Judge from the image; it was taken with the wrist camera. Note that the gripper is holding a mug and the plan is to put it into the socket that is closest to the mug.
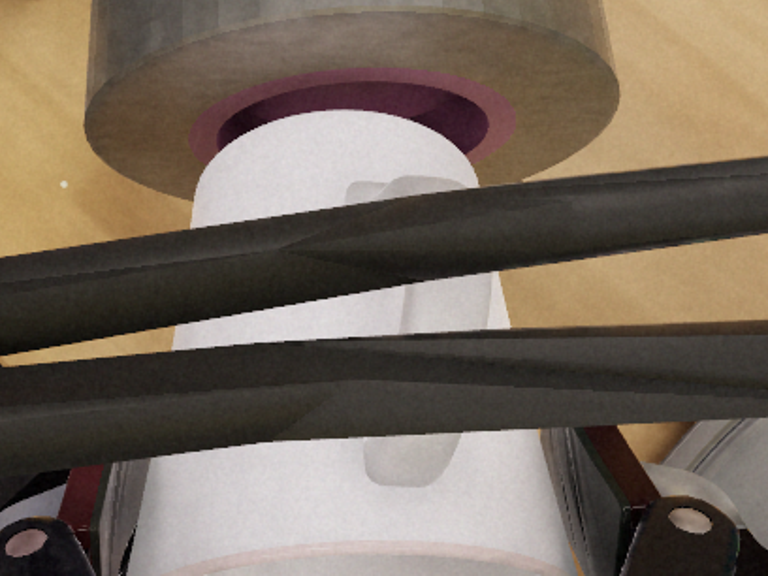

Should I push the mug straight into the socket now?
Not yet. Swing the mug's rear end 20° away from the camera, pivoting on its leading end. Move the mug 4.5 mm right and 9.3 mm away from the camera. Then guide it straight in.

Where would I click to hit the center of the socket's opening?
(352, 139)

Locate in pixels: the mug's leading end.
(337, 206)

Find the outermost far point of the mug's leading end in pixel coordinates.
(342, 283)

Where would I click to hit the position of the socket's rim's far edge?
(354, 183)

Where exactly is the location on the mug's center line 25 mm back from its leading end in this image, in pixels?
(341, 303)

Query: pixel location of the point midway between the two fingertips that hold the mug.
(342, 405)

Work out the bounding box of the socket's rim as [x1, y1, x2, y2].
[216, 81, 488, 183]

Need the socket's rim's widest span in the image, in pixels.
272

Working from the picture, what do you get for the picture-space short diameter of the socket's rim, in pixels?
101

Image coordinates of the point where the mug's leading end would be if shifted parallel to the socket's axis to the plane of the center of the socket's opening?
(332, 126)

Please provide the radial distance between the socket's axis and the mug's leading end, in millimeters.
10.3
